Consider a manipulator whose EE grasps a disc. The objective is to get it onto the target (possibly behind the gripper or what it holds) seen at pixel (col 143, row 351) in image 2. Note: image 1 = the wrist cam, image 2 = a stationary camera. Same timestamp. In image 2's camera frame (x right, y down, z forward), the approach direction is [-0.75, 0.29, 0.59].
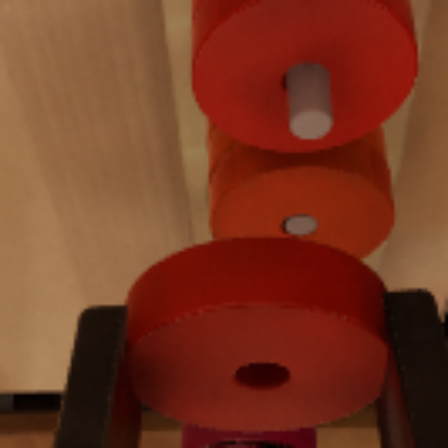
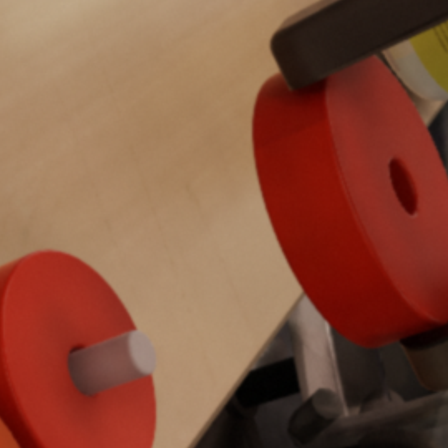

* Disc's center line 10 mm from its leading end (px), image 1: (257, 375)
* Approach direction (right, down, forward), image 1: [0.04, -0.86, 0.50]
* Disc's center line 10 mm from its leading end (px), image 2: (400, 182)
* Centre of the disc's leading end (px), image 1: (255, 311)
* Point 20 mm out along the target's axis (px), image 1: (317, 230)
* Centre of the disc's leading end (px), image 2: (327, 210)
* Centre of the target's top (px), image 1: (311, 126)
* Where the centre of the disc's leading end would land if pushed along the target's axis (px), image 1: (251, 127)
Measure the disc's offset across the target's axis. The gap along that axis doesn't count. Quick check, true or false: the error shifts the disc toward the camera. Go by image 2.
True
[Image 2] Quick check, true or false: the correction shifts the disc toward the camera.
False
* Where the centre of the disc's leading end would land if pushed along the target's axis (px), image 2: (114, 293)
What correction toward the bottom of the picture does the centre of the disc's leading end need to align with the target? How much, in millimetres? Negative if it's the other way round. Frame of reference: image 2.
9.2
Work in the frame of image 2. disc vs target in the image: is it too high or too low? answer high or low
high
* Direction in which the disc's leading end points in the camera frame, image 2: [-0.76, 0.29, 0.58]
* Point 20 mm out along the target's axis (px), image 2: (265, 308)
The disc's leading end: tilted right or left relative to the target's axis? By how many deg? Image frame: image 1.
Left, 0.3 degrees
